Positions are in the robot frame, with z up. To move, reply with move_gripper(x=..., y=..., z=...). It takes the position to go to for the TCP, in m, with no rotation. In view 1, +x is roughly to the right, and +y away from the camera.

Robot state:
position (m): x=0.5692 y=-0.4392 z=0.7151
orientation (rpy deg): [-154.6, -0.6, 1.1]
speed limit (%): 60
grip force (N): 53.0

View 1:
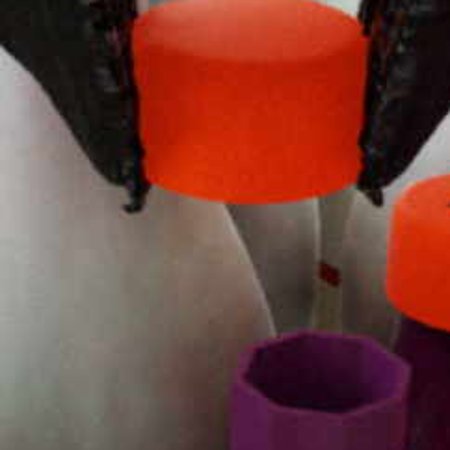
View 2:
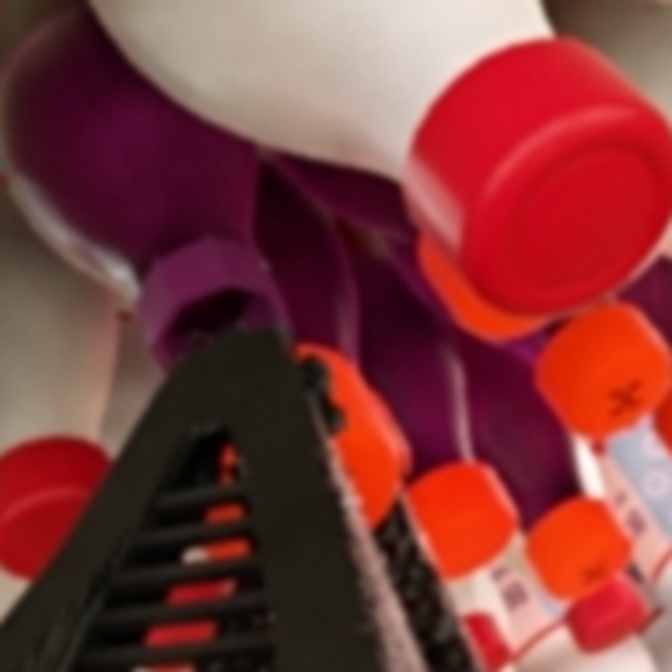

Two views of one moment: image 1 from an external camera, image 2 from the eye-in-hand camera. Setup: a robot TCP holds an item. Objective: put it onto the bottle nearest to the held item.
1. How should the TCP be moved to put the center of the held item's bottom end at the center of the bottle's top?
move_gripper(x=0.5791, y=-0.4409, z=0.6853)

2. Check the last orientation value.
[-154.6, -0.6, 1.1]
